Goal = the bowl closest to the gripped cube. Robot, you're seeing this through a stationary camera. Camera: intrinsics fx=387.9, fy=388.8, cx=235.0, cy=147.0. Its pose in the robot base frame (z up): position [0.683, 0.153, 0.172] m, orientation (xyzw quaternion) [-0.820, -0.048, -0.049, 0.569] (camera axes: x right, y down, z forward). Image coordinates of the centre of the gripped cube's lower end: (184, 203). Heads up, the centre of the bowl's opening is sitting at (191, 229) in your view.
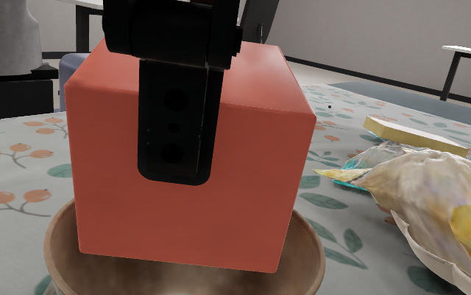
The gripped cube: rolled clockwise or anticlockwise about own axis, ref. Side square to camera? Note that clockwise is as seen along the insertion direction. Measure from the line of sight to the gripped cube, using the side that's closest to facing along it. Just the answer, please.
Clockwise
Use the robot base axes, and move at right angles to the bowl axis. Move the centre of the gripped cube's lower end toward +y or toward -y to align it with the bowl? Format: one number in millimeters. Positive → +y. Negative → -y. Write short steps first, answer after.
Move to the right ≈ 4.4 mm, along [1.00, 0.08, 0.00]
Move further from the camera ≈ -8.3 mm, along [-0.08, 1.00, 0.00]
y: 4.4 × 0.08 + -8.3 × 1.0 = -7.9 mm
Answer: -7.9
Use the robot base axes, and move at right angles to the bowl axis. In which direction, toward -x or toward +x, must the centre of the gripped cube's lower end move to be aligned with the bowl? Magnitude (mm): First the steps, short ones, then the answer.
Move to the right ≈ 4.4 mm, along [1.00, 0.08, 0.00]
Move further from the camera ≈ -8.3 mm, along [-0.08, 1.00, 0.00]
x: 4.4 × 1.0 + -8.3 × -0.08 = 5.1 mm
Answer: +x, 5.1 mm
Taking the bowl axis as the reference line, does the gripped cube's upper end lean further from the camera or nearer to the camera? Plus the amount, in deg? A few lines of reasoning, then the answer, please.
If it were straight, the gripped cube would be seen about 61° from end-on
It's seen about 51° from end-on
Its upper end leans 61 - 51 = 10° nearer to the camera, so its bottom points further from the camera
Answer: Nearer, 10 degrees
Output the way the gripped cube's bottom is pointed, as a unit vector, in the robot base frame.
[0.00, 0.17, -0.99]
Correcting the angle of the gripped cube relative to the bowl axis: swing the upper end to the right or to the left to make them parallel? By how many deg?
Right, 1 degree
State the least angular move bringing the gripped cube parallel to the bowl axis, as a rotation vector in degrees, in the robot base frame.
[-10, 0, 0]
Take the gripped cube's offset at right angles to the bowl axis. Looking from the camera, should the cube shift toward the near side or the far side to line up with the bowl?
Near side
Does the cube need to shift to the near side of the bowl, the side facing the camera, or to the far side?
near
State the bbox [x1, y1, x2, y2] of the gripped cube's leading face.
[65, 152, 275, 275]
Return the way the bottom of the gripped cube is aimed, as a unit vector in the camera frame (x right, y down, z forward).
[-0.13, 0.85, 0.50]
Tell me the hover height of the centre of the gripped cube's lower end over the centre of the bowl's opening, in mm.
7.6 mm
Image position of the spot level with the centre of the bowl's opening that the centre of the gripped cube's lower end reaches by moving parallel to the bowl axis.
(182, 218)
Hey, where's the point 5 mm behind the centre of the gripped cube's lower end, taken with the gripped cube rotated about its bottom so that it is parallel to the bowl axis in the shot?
(185, 194)
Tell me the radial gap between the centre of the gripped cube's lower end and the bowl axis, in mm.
9.4 mm
